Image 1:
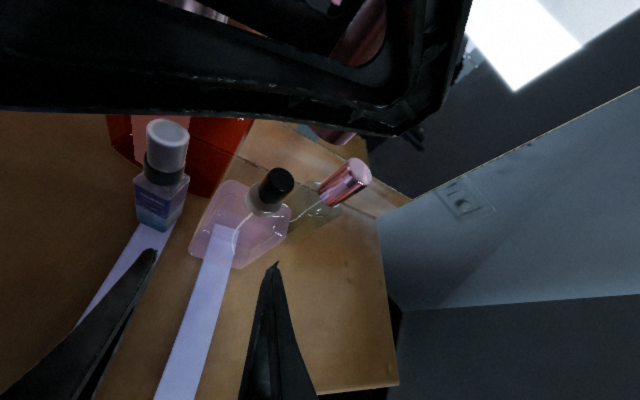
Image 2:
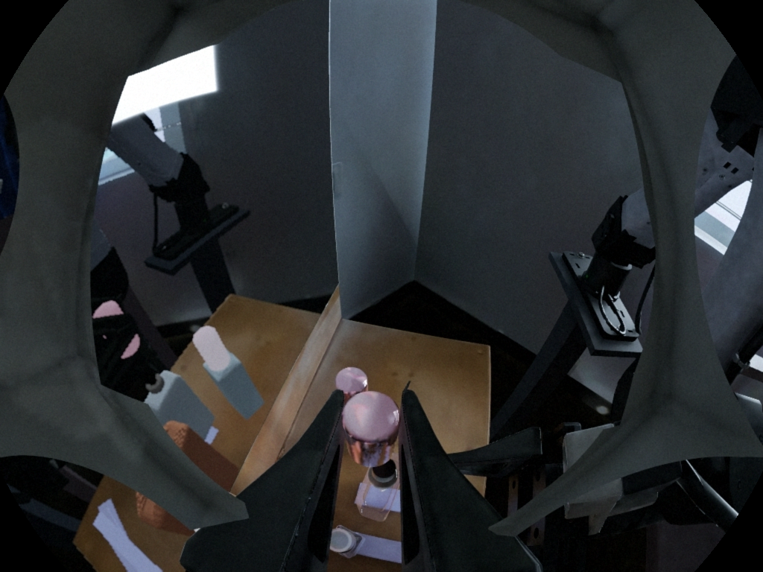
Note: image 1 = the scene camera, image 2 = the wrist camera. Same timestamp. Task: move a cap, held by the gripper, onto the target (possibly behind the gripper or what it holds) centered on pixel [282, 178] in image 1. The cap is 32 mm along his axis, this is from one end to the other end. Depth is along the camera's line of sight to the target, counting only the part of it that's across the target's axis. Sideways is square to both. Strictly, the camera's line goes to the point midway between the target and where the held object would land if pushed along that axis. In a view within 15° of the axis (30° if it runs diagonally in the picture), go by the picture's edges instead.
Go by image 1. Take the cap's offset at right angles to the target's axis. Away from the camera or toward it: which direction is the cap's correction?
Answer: Toward the camera.

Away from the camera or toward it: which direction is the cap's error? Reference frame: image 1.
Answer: Away from the camera.

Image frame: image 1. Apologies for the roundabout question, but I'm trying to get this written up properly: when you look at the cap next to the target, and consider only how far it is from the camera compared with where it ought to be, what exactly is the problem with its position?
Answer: It's too far from the camera
